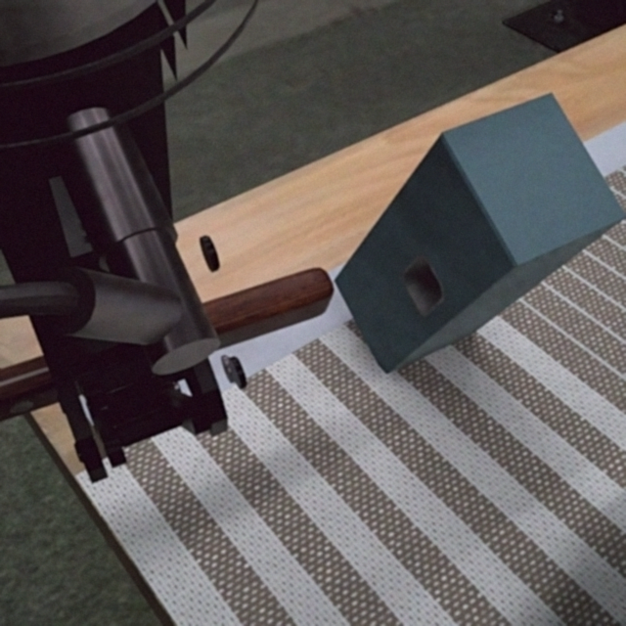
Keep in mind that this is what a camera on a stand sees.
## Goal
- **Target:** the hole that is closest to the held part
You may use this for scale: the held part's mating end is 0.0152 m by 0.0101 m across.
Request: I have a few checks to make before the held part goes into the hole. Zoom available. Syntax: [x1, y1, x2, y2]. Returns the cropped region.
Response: [140, 70, 520, 450]
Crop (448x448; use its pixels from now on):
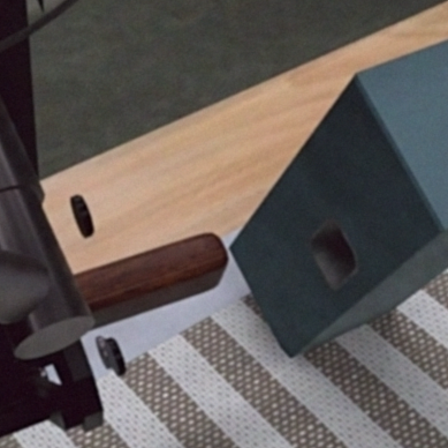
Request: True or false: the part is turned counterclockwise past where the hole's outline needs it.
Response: True
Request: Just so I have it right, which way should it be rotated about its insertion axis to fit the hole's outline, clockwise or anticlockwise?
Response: Clockwise
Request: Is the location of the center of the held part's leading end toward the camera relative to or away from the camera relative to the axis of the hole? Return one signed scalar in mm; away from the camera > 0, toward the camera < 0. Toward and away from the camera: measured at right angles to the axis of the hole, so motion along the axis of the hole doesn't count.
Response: +1
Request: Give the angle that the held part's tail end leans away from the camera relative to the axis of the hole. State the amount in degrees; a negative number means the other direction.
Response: 0
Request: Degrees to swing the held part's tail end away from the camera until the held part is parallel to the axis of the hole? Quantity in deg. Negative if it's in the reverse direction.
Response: 0
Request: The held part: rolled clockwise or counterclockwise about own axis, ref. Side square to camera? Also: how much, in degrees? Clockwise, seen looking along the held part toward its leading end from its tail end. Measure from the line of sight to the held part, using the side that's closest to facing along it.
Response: Counterclockwise, 24°
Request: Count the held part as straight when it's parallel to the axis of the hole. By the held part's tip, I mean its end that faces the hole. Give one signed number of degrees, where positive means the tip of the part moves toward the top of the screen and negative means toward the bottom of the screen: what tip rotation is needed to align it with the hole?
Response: 4
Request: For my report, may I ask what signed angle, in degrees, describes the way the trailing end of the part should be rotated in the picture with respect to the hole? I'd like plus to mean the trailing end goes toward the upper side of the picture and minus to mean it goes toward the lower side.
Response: -4°
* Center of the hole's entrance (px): (332, 254)
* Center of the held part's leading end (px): (221, 257)
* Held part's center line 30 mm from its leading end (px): (102, 295)
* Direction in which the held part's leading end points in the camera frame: [0.89, -0.30, 0.35]
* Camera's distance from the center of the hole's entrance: 26.1 cm
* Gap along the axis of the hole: 27 mm
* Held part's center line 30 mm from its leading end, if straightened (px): (106, 305)
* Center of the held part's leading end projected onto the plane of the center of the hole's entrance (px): (316, 217)
